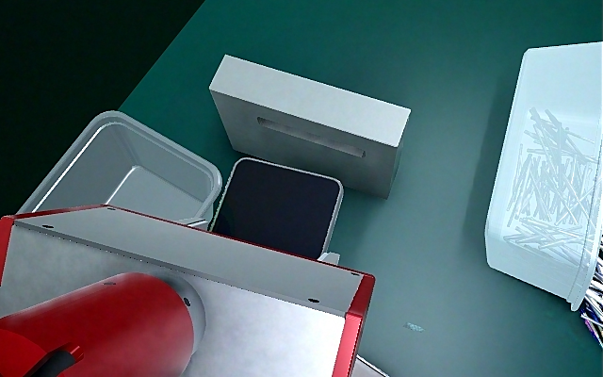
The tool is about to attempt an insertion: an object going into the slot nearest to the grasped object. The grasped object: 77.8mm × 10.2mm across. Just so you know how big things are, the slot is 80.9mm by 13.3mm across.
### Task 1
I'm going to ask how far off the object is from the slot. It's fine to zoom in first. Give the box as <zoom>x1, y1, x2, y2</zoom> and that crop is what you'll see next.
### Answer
<zoom>170, 40, 400, 270</zoom>
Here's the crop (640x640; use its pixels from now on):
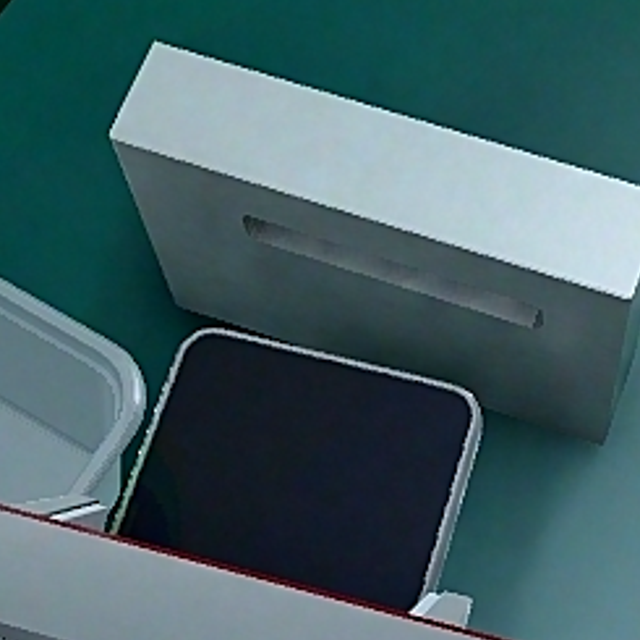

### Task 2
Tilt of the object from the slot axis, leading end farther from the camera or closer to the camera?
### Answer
Farther

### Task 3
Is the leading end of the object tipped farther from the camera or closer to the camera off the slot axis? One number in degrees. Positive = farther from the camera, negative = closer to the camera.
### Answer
4

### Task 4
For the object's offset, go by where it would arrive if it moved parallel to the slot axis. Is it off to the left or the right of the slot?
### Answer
left

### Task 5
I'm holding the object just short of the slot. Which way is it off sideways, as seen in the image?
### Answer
Left.

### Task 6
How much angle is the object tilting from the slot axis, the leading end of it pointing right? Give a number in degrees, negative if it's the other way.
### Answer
-4

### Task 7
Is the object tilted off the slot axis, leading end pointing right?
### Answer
No
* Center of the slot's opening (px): x=390, y=272
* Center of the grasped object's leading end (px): x=338, y=361
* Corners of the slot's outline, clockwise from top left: x=240, y=213, x=543, y=308, x=541, y=331, x=247, y=237
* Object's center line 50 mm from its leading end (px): x=276, y=546
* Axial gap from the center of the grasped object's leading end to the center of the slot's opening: 28.0 mm
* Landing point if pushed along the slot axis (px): x=378, y=264
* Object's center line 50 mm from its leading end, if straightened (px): x=261, y=544
